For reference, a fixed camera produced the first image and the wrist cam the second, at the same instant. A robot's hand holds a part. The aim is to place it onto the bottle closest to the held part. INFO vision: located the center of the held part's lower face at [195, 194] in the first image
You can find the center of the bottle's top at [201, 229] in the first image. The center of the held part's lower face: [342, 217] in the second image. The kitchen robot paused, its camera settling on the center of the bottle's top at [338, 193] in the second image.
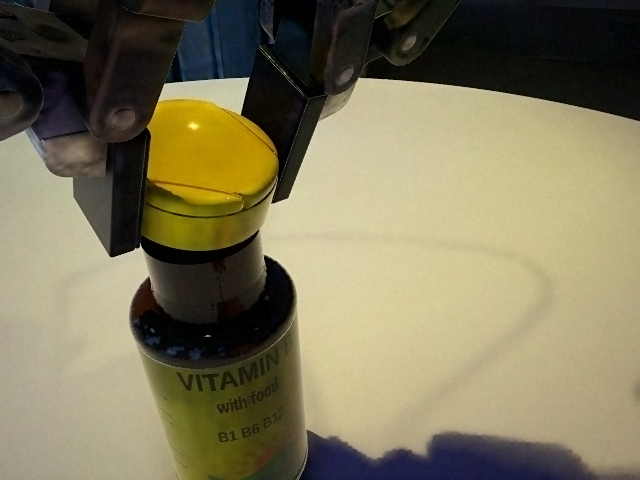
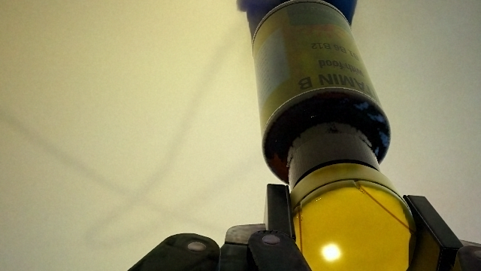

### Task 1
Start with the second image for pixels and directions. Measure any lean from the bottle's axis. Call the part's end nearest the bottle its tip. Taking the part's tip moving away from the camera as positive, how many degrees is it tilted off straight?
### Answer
18°
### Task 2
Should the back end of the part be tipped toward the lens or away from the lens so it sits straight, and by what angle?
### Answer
Away from the lens, 18°
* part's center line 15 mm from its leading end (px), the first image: [199, 149]
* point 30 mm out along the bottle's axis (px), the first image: [181, 125]
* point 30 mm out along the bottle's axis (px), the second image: [356, 266]
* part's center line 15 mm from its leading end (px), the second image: [350, 243]
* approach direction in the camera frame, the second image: [-0.03, -0.65, 0.76]
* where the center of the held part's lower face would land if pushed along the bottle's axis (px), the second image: [337, 193]
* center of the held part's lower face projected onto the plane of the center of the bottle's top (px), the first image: [201, 228]
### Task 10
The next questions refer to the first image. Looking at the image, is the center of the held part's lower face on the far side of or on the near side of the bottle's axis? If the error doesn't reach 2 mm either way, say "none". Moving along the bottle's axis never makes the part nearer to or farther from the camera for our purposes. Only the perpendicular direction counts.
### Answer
none
